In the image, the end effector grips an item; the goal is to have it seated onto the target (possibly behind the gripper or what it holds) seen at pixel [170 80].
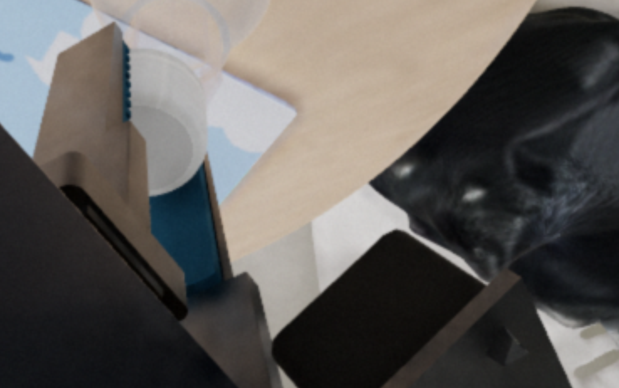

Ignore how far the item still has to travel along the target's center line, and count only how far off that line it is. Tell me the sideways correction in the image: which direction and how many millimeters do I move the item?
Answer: Right, 6.8 mm

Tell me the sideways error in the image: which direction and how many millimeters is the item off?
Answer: Left, 6.8 mm

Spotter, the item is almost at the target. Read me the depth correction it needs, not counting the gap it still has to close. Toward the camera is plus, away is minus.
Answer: +2.7 mm

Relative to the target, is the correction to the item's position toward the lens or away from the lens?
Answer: Toward the lens

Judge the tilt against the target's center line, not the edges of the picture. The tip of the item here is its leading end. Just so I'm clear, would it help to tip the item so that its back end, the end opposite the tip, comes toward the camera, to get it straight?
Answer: No

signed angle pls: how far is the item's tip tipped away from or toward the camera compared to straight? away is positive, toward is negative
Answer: +5°
